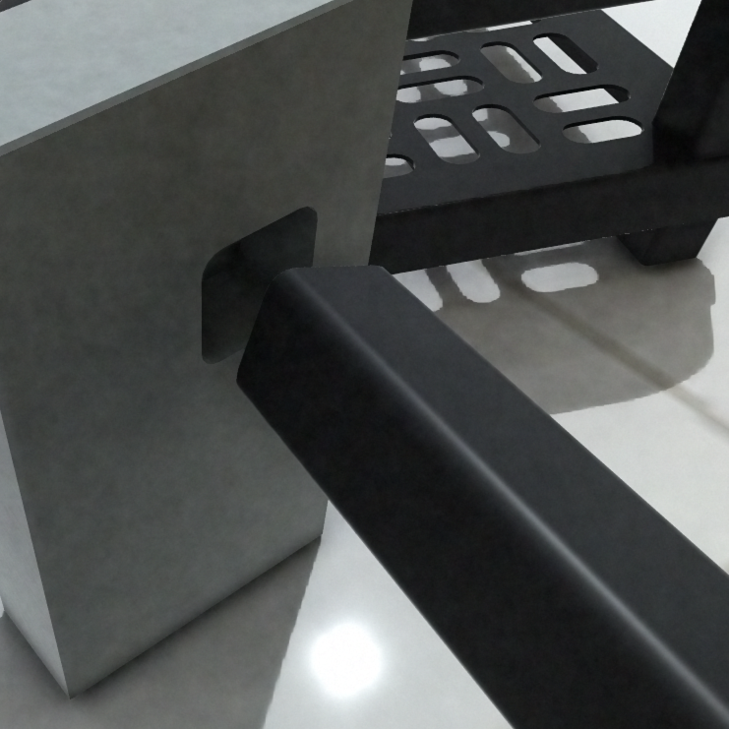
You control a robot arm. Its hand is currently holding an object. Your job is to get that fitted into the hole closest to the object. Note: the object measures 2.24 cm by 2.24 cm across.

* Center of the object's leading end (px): (309, 327)
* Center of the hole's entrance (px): (258, 288)
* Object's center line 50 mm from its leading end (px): (524, 554)
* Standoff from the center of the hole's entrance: 14.5 mm
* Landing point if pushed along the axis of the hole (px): (249, 281)
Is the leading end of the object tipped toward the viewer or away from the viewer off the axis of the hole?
Away
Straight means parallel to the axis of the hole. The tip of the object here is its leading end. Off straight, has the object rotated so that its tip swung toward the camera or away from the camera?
Away from the camera
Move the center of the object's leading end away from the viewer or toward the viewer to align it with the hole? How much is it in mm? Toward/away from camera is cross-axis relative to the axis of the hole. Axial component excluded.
Away, 3.3 mm
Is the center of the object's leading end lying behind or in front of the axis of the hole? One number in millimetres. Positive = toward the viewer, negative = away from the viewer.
3.3
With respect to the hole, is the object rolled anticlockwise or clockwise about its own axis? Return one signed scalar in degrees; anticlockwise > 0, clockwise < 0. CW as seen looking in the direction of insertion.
-19
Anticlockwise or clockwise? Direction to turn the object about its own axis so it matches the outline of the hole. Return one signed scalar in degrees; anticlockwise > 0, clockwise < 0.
19
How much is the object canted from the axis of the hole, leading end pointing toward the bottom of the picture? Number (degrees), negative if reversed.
-7
